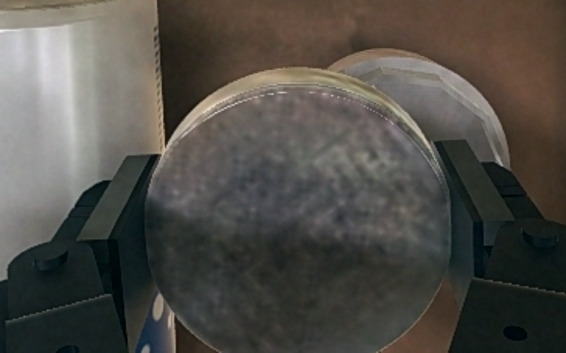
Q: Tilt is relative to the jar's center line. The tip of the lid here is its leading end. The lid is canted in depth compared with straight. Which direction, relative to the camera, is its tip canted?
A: Toward the camera
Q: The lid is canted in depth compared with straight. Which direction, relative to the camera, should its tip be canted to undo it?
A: Away from the camera
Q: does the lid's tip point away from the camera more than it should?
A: no
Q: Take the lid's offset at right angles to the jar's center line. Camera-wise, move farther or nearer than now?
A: Farther
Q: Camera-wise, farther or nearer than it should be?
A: Nearer
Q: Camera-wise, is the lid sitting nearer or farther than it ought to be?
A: nearer
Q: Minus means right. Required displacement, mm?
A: -21.5 mm
